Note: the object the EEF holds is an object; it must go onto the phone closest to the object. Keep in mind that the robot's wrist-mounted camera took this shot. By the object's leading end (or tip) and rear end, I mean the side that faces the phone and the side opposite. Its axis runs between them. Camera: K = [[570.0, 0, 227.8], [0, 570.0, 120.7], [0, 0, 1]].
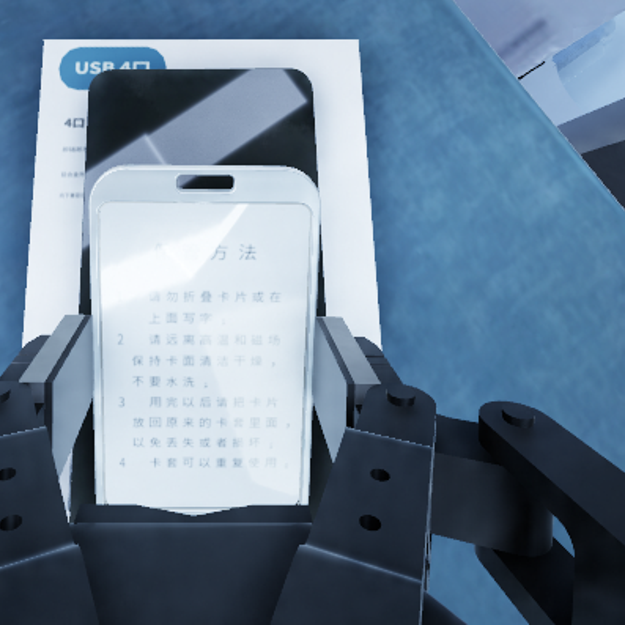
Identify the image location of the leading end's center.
(204, 345)
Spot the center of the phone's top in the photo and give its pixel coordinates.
(203, 334)
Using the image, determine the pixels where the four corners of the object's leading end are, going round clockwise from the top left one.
(90, 163), (320, 166), (306, 508), (98, 508)
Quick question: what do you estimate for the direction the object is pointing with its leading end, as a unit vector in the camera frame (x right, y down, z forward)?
[-0.02, -0.16, 0.99]
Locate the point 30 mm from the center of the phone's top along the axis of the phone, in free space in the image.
(201, 348)
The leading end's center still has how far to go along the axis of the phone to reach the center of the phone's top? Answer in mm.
Can't tell exactly from nearly end-on: about 10 to 28 mm. A side view would settle it.
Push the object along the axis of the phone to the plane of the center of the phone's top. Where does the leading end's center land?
(204, 336)
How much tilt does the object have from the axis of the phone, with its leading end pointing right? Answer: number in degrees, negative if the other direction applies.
1
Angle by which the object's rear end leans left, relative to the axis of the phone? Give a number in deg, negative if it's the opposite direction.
1
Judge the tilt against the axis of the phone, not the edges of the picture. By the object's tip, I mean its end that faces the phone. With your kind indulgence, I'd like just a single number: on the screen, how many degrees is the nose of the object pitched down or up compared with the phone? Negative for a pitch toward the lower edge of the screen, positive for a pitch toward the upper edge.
+24°
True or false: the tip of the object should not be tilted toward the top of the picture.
True
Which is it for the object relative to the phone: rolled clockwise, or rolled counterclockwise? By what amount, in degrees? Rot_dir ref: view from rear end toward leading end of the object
clockwise, 1°
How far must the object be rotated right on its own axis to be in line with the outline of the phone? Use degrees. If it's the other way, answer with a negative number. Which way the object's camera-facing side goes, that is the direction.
-1
